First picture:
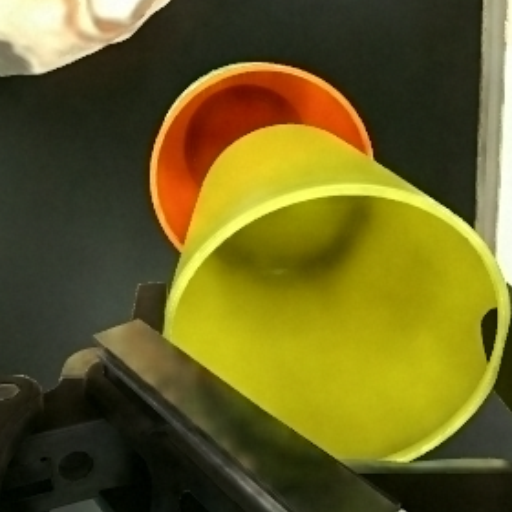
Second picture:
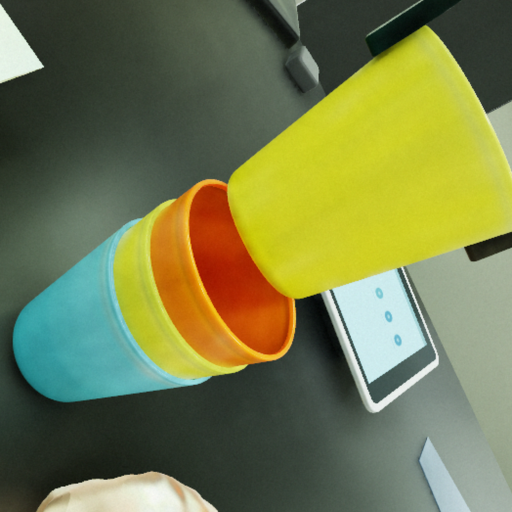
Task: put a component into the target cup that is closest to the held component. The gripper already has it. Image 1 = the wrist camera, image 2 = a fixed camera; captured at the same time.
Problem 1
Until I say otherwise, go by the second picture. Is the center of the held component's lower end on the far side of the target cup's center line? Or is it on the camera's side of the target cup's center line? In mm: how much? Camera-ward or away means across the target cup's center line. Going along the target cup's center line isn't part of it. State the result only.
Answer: 4.4 mm to the far side

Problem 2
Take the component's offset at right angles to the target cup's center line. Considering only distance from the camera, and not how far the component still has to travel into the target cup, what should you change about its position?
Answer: Move it closer to the camera

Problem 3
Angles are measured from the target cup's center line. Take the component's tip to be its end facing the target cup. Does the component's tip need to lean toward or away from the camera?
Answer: It needs to lean away from the camera.
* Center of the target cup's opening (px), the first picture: (262, 178)
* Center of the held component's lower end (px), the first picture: (283, 201)
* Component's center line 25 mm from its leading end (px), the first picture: (294, 233)
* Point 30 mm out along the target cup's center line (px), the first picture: (272, 197)
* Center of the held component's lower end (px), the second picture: (259, 240)
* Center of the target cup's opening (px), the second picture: (247, 267)
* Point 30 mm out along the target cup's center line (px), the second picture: (312, 238)
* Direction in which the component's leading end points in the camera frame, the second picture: [-0.83, 0.42, 0.37]
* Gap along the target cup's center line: 7.7 mm
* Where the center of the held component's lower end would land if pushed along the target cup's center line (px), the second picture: (243, 247)
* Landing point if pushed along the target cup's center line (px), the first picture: (280, 196)

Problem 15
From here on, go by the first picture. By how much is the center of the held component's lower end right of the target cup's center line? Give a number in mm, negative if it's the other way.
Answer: 6.4

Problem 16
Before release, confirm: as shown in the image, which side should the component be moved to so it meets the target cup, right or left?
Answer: Left
